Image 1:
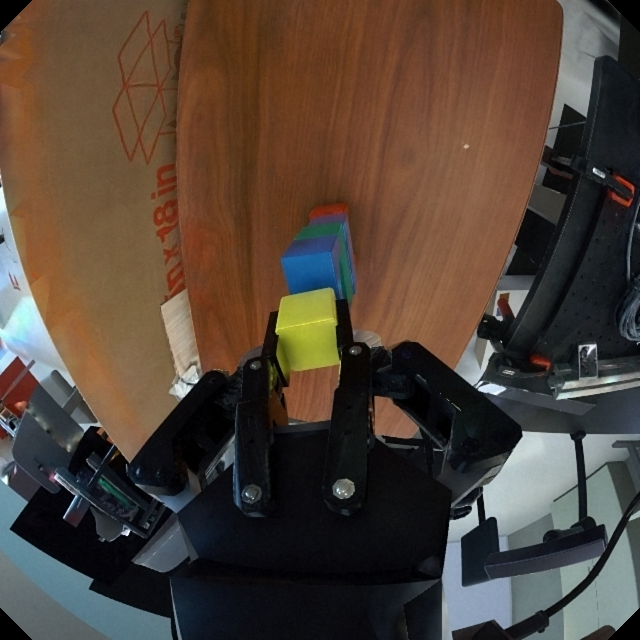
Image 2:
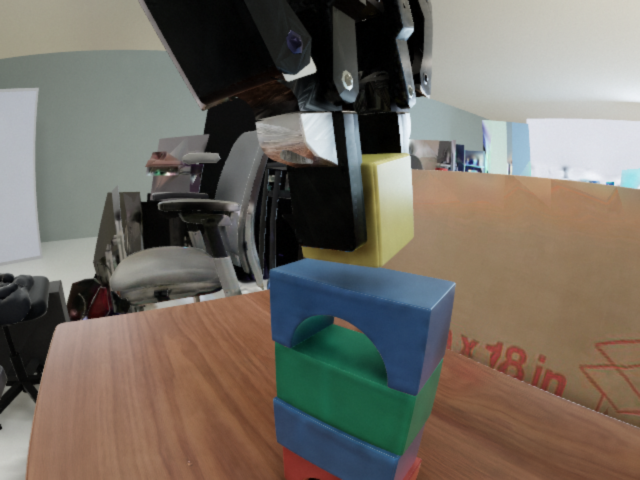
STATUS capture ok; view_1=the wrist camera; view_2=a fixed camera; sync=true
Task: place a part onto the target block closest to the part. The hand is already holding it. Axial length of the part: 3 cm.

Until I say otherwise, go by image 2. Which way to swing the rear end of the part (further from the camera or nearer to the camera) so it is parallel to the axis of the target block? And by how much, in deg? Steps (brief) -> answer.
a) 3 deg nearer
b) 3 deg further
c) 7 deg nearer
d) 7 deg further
If it were straight, the part would be seen about 77° from end-on
It's seen about 70° from end-on
Its rear end leans 77 - 70 = 7° nearer to the camera, so its leading end points further from the camera
Answer: d

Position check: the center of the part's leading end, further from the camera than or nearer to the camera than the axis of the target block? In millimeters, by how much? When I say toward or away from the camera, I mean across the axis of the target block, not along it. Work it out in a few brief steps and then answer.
Image 2: leading end at (360, 247), target block at (360, 275)
Image 1: leading end at (312, 312), target block at (316, 302)
Let g be the gap along the axis, d the offset away from image 2's camera, and s the offset to the right in image 2
s ≈ -0.5 mm
In image 2 it looks 9.3 mm out along the axis: 0.95 g + 0.3 d = 9.3
In image 1 it looks 0.1 mm across the axis (right is positive): -0.55 d - 0.84 s = 0.1
Solving: g = 9.6 mm, d = 0.6 mm
Answer: 0.6 mm further

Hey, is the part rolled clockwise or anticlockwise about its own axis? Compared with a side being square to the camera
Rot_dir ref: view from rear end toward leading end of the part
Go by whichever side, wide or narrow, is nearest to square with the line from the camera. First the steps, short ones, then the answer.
Across its leading end, its midline runs from (325, 243) to (400, 252)
Square to the camera, that would run from (318, 251) to (402, 244)
So it's rolled about 30° clockwise
Answer: Clockwise

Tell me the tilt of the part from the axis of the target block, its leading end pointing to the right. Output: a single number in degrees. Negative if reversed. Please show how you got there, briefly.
Leading end at (360, 247)
10 mm back along its center line: (358, 219)
If it were straight, that would be at (361, 218)
The difference has a component of 3.5 px to the left
At about 3.04 px/mm, that's 3.5 / 3.04 = 1.2 mm
Its rear end leans asin(1.2 / 10) = 7° that way, so its leading end points to the right
Answer: 7
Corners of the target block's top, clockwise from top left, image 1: (279, 258), (331, 251), (348, 341), (303, 343)
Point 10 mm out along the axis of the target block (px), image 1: (312, 312)
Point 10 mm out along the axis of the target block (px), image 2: (362, 247)
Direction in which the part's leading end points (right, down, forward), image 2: [0.12, 0.94, 0.31]
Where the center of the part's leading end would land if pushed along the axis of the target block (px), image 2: (359, 275)
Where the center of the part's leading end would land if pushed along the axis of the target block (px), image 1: (315, 303)

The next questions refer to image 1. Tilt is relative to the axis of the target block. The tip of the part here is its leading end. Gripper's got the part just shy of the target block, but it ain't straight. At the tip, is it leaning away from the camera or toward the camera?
Away

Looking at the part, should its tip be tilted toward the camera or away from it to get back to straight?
toward
